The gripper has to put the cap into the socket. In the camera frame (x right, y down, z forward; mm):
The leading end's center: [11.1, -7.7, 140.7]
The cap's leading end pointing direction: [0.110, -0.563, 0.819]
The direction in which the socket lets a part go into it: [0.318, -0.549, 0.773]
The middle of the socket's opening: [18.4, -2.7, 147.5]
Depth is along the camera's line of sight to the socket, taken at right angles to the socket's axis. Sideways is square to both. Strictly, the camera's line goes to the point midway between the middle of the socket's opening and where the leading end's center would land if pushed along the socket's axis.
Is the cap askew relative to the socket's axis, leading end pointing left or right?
Left
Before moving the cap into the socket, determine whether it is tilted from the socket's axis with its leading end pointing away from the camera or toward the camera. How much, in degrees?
Away, 5°
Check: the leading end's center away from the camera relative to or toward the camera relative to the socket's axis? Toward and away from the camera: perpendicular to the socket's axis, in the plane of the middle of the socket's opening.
Toward
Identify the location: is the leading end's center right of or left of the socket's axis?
Left
